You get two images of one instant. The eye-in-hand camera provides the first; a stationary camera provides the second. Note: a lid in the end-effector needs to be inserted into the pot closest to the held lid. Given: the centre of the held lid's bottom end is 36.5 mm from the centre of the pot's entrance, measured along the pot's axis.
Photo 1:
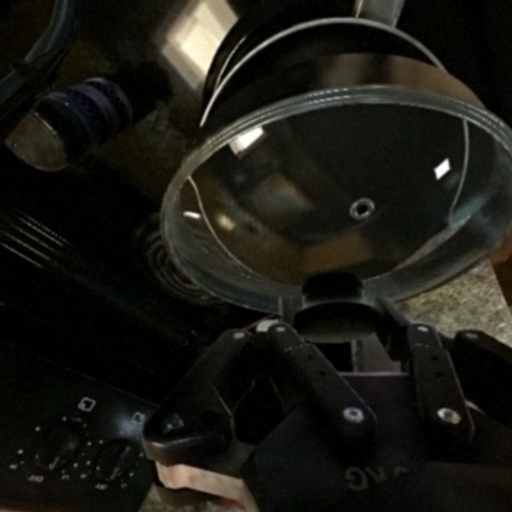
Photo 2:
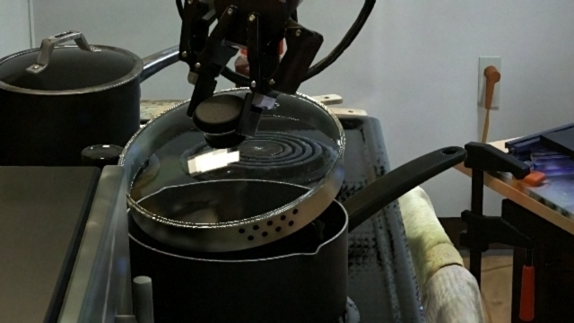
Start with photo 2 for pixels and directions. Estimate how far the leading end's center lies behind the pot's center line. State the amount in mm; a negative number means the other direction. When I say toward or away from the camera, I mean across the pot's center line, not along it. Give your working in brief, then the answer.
Photo 2: leading end at [236, 180], pot at [235, 218]
Photo 1: leading end at [325, 223], pot at [322, 198]
Let g be the gap along the axis, d the offset away from photo 2's camera, and s the offset to the right in photo 2
s ≈ 0.9 mm
In photo 2 it looks 33.8 mm out along the axis: 0.93 g + 0.36 d = 33.8
In photo 1 it looks 16.4 mm out along the axis: 0.45 g - 0.76 d - 0.46 s = 16.4
Solving: g = 36.5 mm, d = -0.5 mm
Answer: -0.5
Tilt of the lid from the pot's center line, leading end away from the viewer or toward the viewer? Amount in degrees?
17° away
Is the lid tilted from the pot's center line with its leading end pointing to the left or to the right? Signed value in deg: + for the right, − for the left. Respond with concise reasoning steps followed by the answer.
Leading end at [236, 180]
50 mm back along its center line: [226, 135]
If it were straight, that would be at [235, 127]
The difference has a component of 9.1 px to the left
At about 1.13 px/mm, that's 9.1 / 1.13 = 8.1 mm
Its tail end leans asin(8.1 / 50) = 9° that way, so its leading end points to the right
Answer: +9
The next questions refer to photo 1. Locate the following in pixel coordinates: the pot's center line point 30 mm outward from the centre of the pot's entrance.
[324, 218]
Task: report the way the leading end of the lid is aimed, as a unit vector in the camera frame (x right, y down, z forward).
[0.00, -0.90, 0.43]
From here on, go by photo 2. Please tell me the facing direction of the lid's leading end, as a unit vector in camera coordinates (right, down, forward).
[0.15, 0.79, 0.59]
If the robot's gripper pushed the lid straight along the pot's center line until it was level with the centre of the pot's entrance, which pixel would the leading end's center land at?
[236, 218]
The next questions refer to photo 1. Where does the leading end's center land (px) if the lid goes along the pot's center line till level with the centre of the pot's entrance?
[324, 198]
